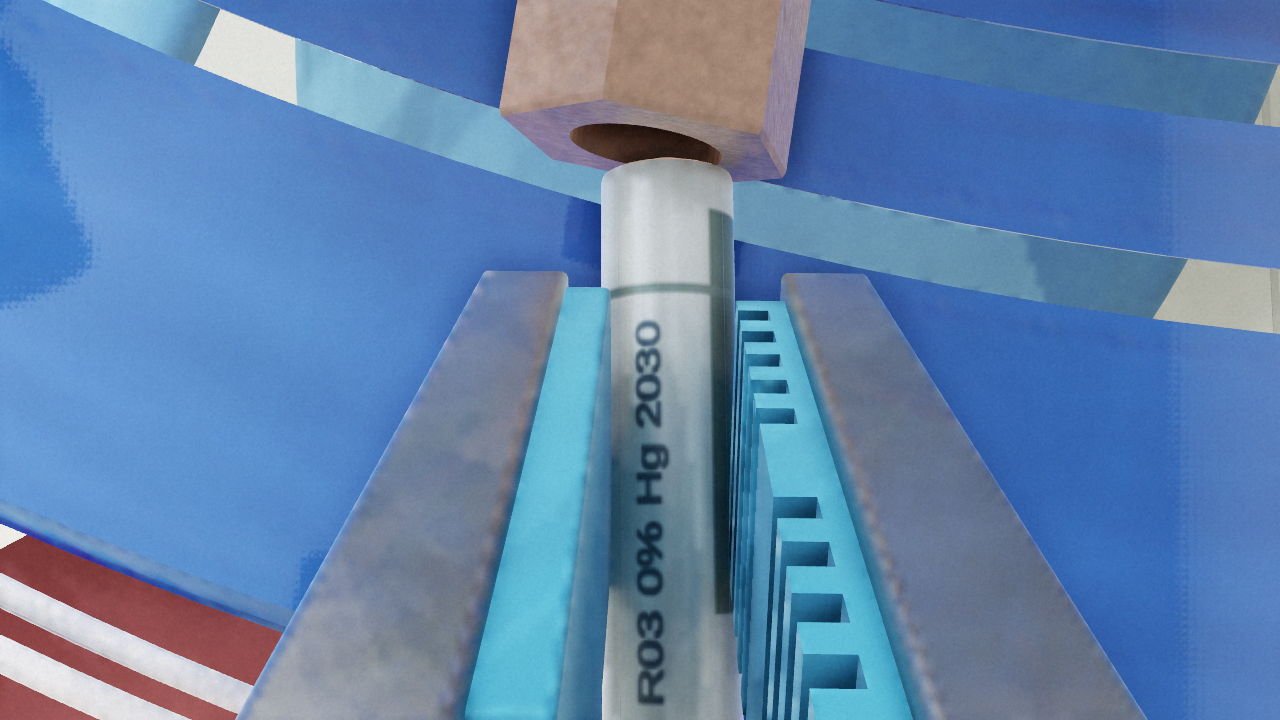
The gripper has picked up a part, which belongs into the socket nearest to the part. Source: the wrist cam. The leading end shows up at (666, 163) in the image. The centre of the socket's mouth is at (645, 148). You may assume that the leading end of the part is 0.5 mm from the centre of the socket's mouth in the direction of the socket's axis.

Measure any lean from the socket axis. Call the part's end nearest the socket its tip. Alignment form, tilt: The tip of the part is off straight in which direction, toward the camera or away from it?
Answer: The tip is off straight by 4° away from the camera.
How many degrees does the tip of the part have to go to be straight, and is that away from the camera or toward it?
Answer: 4°, toward the camera
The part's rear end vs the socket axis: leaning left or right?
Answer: right
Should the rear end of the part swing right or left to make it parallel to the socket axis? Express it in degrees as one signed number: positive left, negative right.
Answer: 9
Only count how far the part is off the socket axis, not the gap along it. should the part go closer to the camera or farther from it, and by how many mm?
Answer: closer to the camera, 1.8 mm
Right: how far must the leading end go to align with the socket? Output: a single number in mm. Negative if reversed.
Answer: -1.8
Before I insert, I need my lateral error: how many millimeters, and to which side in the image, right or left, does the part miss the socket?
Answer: 1.8 mm, right
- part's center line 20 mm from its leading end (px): (669, 417)
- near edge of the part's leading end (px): (669, 141)
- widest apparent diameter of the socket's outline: 155 px
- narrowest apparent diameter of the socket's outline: 40 px
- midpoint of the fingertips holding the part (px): (672, 425)
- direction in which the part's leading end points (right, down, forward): [-0.01, -0.99, 0.15]
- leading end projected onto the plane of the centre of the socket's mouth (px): (667, 157)
